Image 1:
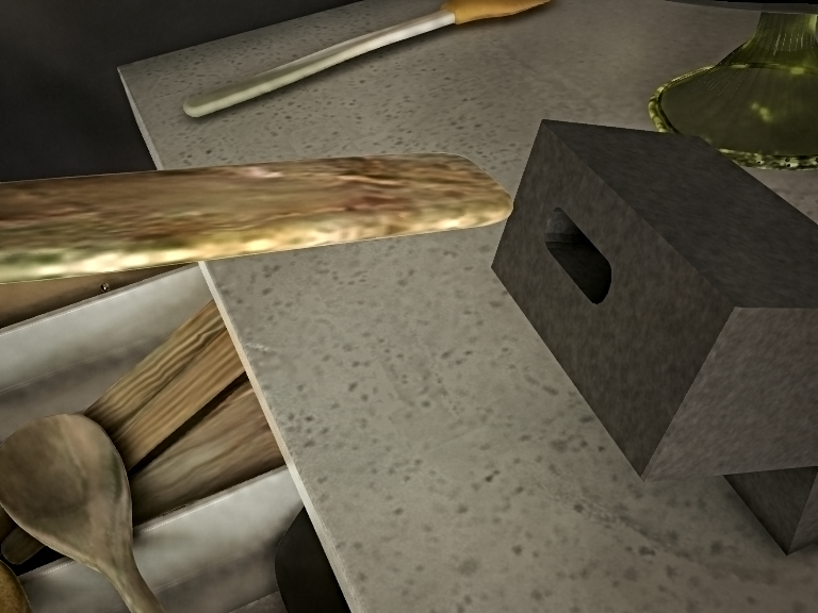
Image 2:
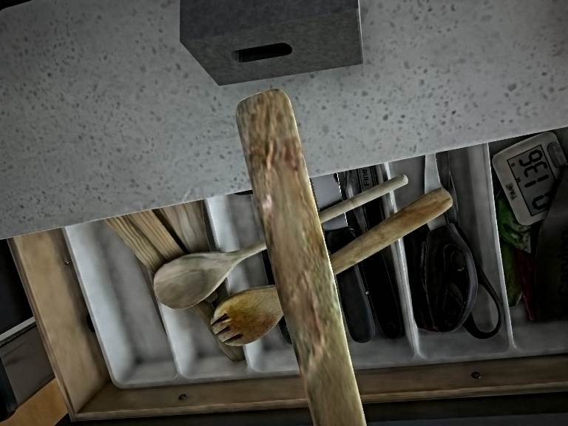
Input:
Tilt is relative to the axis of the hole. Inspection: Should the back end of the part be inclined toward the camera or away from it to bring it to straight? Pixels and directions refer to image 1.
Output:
The back end should be inclined 9° away from the camera.
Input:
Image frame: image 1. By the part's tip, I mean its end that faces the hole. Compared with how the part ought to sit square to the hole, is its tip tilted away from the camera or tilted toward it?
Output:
Away from the camera
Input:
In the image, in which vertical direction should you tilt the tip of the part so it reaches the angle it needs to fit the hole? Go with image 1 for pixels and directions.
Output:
Down
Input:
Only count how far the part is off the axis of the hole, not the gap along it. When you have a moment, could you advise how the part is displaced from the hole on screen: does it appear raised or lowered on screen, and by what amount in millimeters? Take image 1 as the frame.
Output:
Raised, 14.7 mm
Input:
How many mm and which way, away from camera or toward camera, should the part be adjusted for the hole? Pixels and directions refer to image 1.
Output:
12.4 mm away from the camera.
